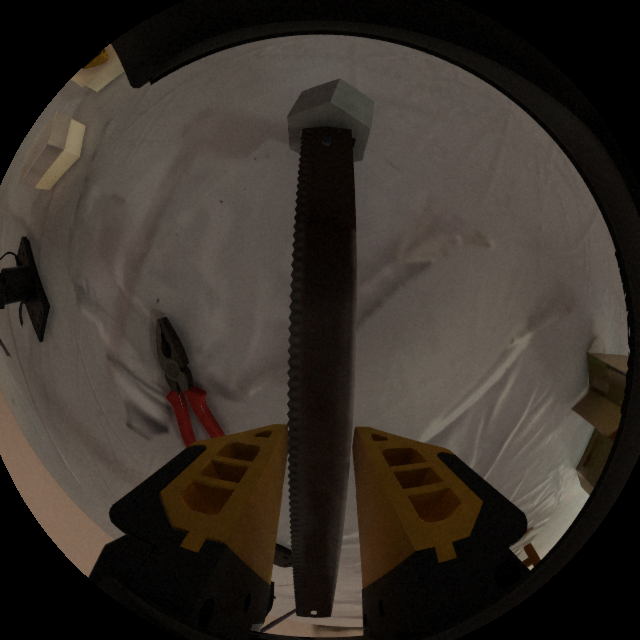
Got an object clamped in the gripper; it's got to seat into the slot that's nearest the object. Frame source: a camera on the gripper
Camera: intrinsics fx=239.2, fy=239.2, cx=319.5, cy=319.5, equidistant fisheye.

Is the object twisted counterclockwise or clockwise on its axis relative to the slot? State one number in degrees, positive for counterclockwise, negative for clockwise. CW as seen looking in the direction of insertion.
3

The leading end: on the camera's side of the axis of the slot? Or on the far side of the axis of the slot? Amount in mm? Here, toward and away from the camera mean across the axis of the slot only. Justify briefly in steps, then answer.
Leading end at [327, 127], slot at [327, 138]
Gap along the axis ≈ 1.6 mm
Pushed straight in, it lands at [327, 125]
Its miss has a component of 12.2 px towards the camera
Scale that way ≈ 1.34 px/mm
Offset = 12.2 / 1.34 = 9.1 mm
Answer: Camera's side, 9.1 mm

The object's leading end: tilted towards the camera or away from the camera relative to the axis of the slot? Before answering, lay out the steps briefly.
Leading end at [327, 127]
50 mm back along its center line: [325, 199]
If it were straight, that would be at [306, 191]
The difference has a component of 4.1 px away from the camera
At about 1.4 px/mm, that's 4.1 / 1.4 = 2.9 mm
Its rear end leans asin(2.9 / 50) = 3° that way, so its leading end points towards the camera
Answer: Towards

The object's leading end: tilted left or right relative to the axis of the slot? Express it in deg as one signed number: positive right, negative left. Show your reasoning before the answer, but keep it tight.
Leading end at [327, 127]
50 mm back along its center line: [325, 199]
If it were straight, that would be at [306, 191]
The difference has a component of 21.4 px right
At about 2.36 px/mm, that's 21.4 / 2.36 = 9.1 mm
Its rear end leans asin(9.1 / 50) = 10° that way, so its leading end points left
Answer: -10
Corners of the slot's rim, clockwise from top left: [299, 130], [355, 138], [354, 147], [299, 139]
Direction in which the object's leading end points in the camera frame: [0.03, -1.00, 0.07]
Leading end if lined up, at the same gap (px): [326, 139]
